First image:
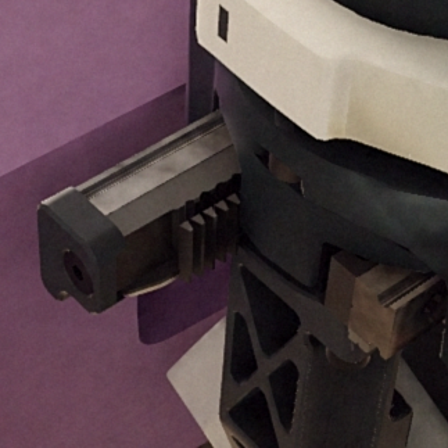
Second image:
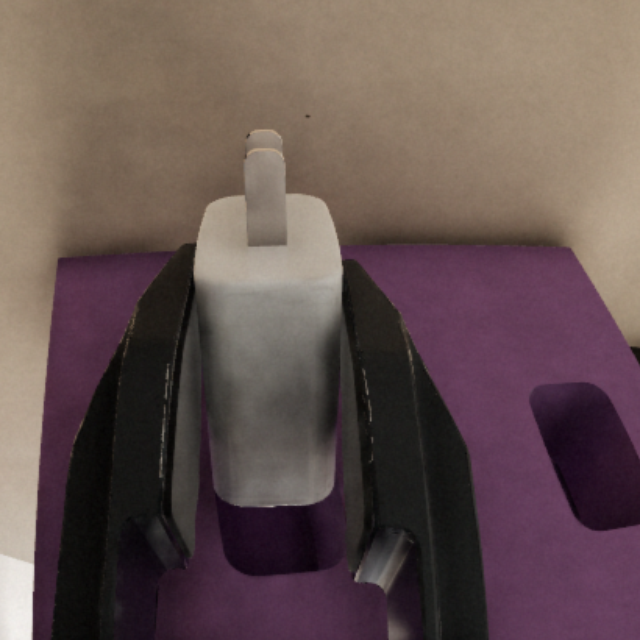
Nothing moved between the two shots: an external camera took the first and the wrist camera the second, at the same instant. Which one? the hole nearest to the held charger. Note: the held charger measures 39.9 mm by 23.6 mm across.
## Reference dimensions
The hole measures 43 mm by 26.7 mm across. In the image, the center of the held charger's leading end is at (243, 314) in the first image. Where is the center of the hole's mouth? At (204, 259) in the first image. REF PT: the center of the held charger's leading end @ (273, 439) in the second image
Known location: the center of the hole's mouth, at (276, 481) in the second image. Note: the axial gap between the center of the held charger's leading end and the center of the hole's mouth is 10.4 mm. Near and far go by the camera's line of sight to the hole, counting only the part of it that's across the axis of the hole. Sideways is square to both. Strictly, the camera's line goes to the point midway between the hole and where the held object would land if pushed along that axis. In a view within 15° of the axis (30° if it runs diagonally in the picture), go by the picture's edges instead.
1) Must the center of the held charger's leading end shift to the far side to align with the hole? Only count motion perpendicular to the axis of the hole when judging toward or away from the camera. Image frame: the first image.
No
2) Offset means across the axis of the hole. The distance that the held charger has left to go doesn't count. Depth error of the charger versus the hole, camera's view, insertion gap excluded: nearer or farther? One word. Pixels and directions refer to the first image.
farther
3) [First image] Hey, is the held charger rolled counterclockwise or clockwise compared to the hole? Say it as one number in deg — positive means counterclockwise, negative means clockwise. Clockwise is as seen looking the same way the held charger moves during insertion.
-8
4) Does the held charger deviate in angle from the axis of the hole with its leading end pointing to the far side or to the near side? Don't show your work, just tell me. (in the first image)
Near side
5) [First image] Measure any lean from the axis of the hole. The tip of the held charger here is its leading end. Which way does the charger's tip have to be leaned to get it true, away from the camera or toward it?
Away
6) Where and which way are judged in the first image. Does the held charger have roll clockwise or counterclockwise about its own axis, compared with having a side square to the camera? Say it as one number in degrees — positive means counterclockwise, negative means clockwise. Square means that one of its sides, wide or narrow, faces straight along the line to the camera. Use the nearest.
-26
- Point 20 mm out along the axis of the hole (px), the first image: (272, 350)
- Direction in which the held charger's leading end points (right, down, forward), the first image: [-0.55, -0.81, 0.19]
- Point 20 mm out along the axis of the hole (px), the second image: (286, 426)
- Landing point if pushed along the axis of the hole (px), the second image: (268, 466)
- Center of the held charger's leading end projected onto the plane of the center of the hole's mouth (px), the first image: (209, 268)
